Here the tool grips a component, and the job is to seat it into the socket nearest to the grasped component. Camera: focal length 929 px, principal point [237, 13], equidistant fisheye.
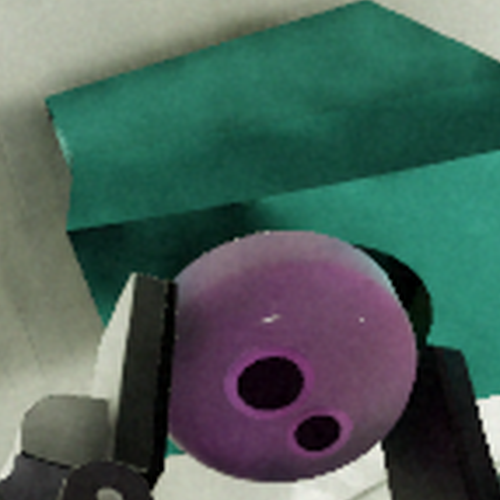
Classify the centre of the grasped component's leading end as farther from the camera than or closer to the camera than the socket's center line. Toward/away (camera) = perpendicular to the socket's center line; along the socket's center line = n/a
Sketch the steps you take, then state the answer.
Leading end at [273, 339], socket at [306, 336]
Gap along the axis ≈ 13.7 mm
Pushed straight in, it lands at [266, 285]
Its miss has a component of 56.4 px closer to the camera
Scale that way ≈ 3.48 px/mm
Offset = 56.4 / 3.48 = 16.2 mm
=> Closer
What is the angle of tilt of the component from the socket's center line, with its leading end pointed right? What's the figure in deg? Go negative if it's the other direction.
-4
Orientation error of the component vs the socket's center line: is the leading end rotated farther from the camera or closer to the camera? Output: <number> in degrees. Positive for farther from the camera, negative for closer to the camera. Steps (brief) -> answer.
If it were straight, the component would be seen about 49° from end-on
It's seen about 35° from end-on
Its rear end leans 49 - 35 = 14° closer to the camera, so its leading end points farther from the camera
=> 14
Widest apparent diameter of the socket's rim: 256 px
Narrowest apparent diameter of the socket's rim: 165 px
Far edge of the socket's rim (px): [316, 410]
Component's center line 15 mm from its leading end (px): [286, 390]
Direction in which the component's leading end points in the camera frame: [-0.11, -0.25, 0.96]
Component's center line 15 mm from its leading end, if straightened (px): [282, 406]
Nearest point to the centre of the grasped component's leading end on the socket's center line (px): [315, 389]
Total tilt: 14°
